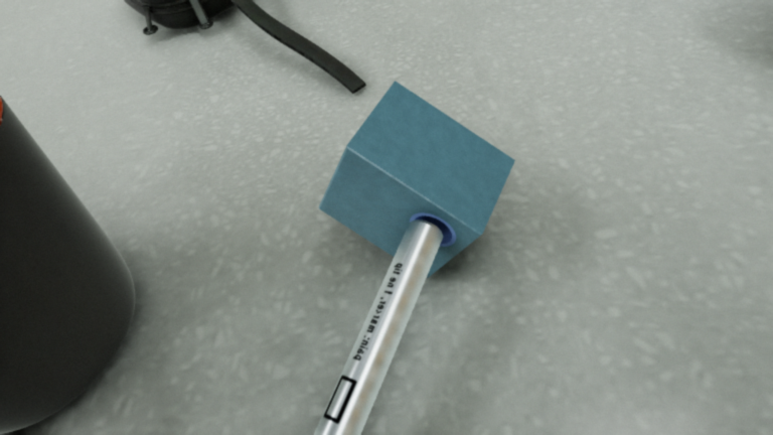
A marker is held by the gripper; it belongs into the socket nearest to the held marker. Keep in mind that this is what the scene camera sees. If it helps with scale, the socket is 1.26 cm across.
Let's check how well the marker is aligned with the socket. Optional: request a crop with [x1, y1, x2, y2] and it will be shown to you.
[320, 150, 500, 330]
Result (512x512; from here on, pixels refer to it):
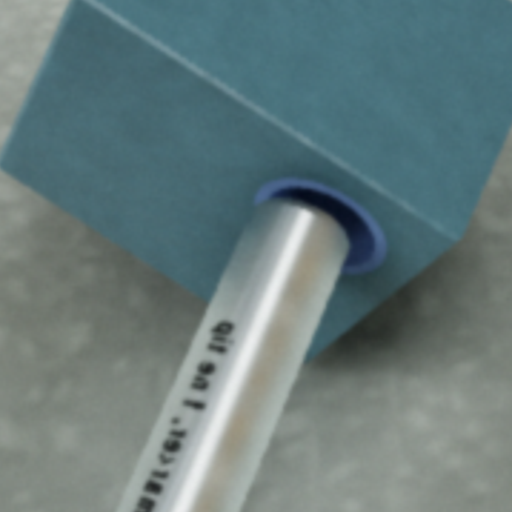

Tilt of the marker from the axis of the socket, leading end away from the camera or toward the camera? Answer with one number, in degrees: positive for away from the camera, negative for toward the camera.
-10

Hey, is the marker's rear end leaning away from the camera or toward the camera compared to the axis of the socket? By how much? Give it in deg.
10° away

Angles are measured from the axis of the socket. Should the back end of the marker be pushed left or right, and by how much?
Left, 4°

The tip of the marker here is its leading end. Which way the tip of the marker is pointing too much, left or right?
It points too much to the left.

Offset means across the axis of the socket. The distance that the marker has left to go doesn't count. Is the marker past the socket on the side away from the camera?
No

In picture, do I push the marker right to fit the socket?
Yes

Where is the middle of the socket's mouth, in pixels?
[319, 227]

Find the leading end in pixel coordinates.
[304, 221]

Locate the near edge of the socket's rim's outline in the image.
[335, 197]

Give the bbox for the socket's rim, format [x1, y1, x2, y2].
[265, 187, 375, 266]

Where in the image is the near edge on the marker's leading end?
[314, 202]

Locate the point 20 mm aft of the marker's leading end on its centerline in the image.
[230, 391]

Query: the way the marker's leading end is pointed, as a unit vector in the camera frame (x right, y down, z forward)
[0.40, -0.83, 0.39]

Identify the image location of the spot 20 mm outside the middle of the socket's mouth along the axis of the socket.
[241, 377]

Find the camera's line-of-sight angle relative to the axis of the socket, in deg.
57

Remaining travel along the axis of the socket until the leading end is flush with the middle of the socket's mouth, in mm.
2 mm

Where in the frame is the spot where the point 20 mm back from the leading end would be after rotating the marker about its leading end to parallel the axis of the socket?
[222, 374]

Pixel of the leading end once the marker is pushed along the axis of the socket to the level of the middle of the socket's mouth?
[311, 207]
